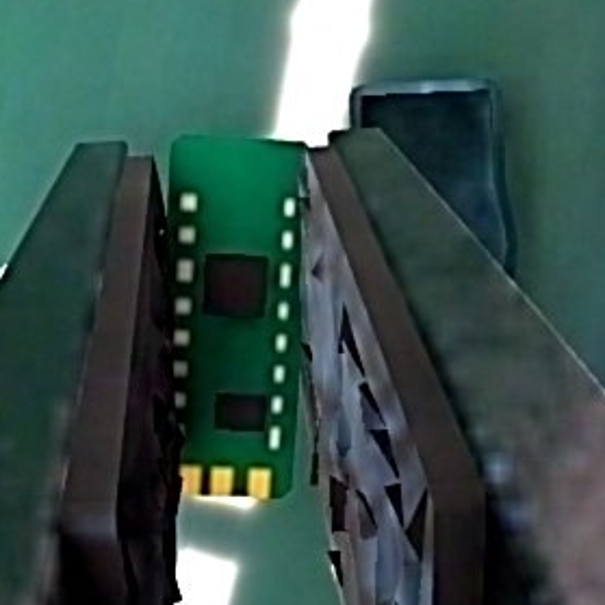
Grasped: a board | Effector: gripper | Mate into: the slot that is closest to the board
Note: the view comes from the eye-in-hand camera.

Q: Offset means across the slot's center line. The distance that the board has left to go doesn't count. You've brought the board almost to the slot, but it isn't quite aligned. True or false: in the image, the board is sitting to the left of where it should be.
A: True
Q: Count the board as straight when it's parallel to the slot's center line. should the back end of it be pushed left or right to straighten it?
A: left
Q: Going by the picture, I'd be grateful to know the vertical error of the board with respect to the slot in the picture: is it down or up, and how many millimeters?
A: Down, 2.4 mm
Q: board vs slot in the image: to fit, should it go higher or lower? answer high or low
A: high
